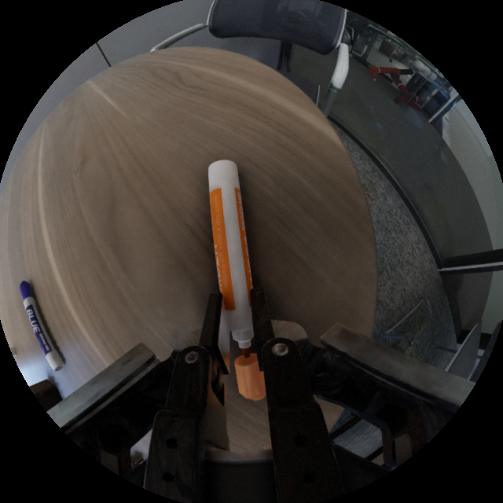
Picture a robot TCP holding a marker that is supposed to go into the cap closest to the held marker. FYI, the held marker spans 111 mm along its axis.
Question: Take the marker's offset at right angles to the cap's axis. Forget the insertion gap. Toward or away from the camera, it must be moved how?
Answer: Toward the camera
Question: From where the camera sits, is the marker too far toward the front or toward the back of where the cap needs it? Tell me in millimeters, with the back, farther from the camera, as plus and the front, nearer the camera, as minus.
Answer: +3 mm
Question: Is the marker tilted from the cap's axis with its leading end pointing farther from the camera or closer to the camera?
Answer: Farther
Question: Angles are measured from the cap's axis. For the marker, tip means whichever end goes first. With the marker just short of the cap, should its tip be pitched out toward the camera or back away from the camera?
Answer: Out toward the camera
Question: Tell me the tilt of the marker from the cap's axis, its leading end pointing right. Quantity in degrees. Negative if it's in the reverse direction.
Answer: -4
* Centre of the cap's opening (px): (247, 359)
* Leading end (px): (246, 356)
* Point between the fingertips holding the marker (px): (239, 305)
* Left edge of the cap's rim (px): (236, 361)
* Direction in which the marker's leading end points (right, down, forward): [0.13, 0.99, -0.07]
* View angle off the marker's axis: 61°
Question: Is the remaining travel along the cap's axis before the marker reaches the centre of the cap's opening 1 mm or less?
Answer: Yes
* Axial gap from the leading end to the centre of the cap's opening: 1 mm
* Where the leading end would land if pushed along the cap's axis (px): (247, 357)
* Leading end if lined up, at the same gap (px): (247, 358)
